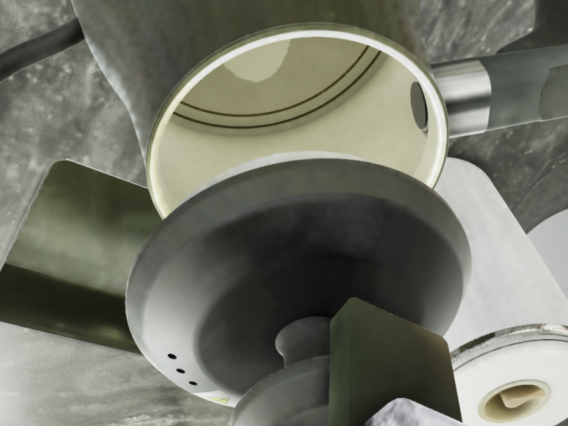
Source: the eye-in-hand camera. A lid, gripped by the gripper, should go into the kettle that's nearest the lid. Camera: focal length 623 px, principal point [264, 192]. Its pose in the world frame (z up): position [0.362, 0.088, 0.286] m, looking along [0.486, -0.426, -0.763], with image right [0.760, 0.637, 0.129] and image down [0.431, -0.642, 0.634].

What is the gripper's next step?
Move the lid 7.8 mm right and 8.7 mm towards the camera. Then push it straight in.
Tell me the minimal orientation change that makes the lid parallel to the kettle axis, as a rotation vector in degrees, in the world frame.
[0, 0, 0]
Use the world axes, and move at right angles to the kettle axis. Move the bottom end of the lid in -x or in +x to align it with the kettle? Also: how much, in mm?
-x, 2.2 mm
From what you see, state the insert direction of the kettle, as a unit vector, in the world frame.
[0.00, 0.00, -1.00]
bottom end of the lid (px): [293, 264]
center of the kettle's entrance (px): [300, 169]
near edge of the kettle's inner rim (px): [270, 42]
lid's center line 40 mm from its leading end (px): [325, 409]
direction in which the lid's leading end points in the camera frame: [-0.12, -0.63, 0.77]
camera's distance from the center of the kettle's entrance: 16.6 cm
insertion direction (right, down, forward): [-0.13, -0.63, 0.76]
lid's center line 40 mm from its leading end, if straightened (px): [326, 410]
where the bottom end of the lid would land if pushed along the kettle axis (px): [278, 200]
